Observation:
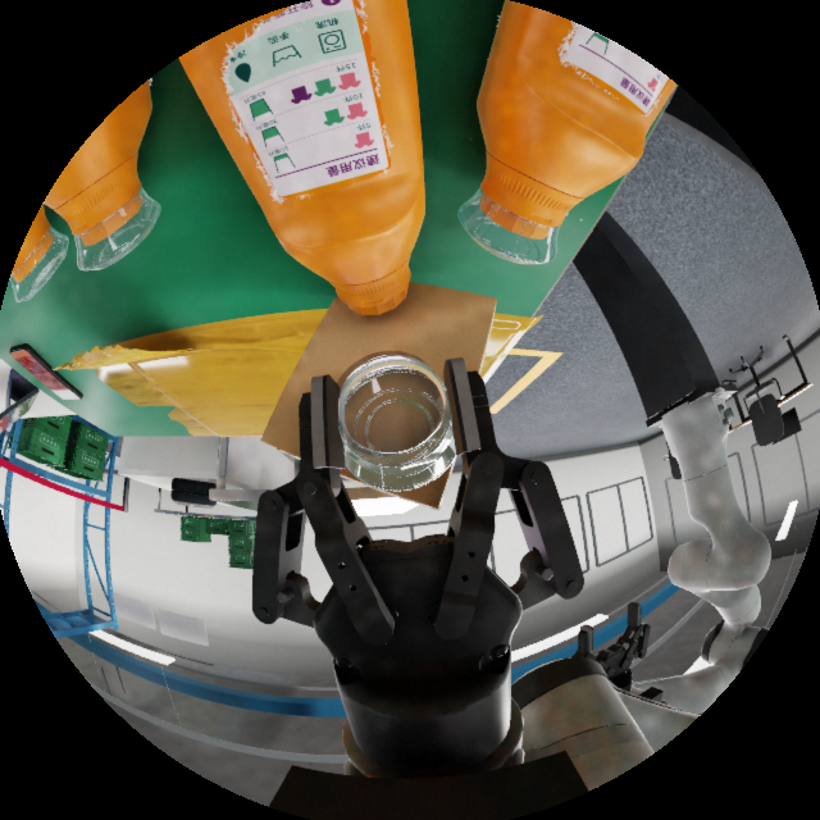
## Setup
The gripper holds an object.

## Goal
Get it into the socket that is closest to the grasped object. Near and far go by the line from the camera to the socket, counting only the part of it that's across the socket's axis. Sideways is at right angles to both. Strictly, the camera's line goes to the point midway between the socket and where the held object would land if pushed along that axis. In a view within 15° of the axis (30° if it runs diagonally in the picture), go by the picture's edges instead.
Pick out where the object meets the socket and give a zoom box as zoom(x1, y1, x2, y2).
zoom(210, 290, 510, 590)
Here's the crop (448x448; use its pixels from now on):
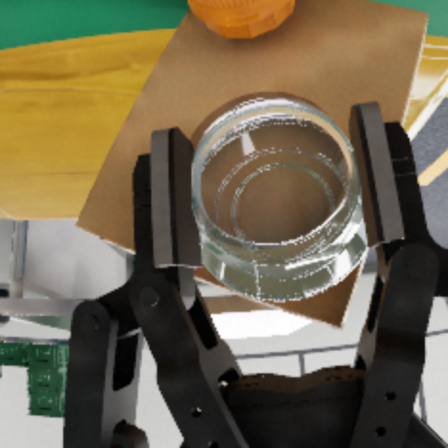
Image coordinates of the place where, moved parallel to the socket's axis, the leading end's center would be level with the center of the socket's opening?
(284, 214)
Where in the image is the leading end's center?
(282, 211)
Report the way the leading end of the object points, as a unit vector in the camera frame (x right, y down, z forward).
[0.06, 0.39, 0.92]
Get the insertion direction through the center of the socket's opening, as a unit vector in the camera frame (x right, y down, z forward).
[0.12, 0.37, 0.92]
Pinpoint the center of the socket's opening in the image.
(260, 163)
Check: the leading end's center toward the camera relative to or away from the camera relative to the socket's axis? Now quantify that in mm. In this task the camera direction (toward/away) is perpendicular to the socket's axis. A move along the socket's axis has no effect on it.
22 mm toward
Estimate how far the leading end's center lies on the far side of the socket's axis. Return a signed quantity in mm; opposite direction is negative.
-22
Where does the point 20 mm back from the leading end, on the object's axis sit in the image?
(276, 189)
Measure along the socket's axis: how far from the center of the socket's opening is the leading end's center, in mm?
4 mm
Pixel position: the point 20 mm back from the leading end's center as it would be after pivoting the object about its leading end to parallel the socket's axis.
(272, 190)
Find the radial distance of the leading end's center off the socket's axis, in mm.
22
